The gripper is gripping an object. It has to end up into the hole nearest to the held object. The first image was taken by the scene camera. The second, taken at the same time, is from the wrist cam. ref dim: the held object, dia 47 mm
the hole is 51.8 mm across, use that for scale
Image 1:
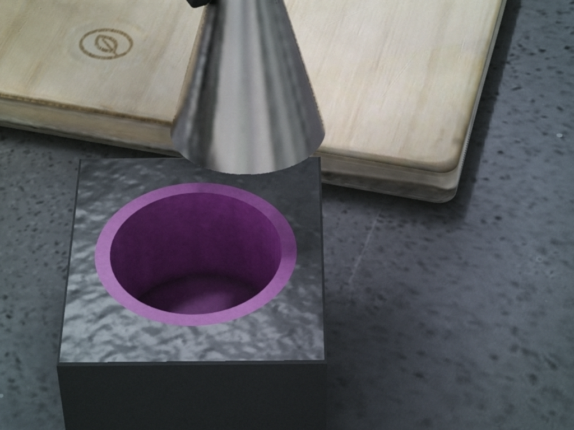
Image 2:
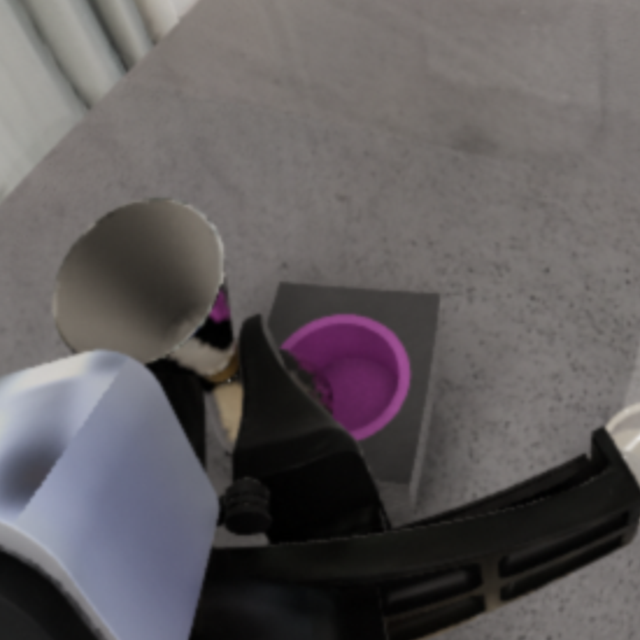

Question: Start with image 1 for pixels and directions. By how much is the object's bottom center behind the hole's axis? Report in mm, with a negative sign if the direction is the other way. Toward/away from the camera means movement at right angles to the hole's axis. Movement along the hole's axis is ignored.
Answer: 25.7
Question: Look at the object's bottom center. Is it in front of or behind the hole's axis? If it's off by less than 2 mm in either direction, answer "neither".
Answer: behind
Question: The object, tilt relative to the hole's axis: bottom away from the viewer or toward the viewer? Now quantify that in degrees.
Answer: 7° toward
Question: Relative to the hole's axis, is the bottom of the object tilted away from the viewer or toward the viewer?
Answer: toward
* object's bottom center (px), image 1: (248, 130)
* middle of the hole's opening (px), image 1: (195, 251)
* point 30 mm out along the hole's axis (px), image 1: (191, 178)
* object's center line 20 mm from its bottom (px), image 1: (246, 74)
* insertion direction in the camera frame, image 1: [0.01, 0.72, 0.69]
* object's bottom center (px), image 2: (271, 407)
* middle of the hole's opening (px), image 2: (337, 376)
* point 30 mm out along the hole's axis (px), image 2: (326, 345)
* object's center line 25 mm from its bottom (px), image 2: (252, 390)
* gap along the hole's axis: 25.2 mm
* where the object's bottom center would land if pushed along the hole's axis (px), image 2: (285, 428)
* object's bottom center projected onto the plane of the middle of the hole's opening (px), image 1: (249, 190)
